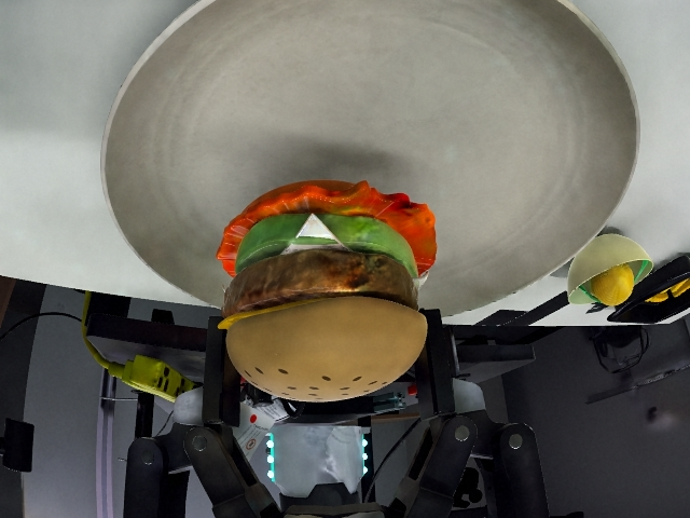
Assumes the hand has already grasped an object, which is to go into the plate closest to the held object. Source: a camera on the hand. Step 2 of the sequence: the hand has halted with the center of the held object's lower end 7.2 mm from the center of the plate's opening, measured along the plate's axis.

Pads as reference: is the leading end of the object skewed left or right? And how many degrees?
0.3° right

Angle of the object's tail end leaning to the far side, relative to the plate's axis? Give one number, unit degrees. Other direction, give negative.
-0.9

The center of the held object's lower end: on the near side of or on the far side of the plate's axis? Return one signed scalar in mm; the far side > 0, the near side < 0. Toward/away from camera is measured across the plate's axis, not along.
-21.5

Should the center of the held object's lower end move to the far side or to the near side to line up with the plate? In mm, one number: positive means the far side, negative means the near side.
21.5

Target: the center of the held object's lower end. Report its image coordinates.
(324, 235)

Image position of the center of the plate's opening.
(383, 243)

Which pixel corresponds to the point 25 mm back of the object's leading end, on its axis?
(326, 291)

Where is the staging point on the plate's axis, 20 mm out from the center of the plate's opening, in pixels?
(387, 282)

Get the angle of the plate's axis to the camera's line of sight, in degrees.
58.5

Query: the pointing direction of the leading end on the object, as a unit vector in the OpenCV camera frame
[-0.05, -0.86, 0.51]

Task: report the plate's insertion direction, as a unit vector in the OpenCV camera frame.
[-0.05, -0.87, 0.49]

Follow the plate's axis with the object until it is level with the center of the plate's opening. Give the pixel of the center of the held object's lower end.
(324, 220)

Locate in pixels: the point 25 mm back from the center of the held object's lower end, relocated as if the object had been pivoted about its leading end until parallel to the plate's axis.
(326, 292)
